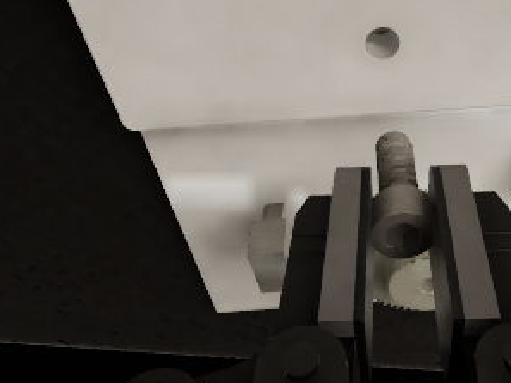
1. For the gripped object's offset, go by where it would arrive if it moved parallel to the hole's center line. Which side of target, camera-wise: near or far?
Far.
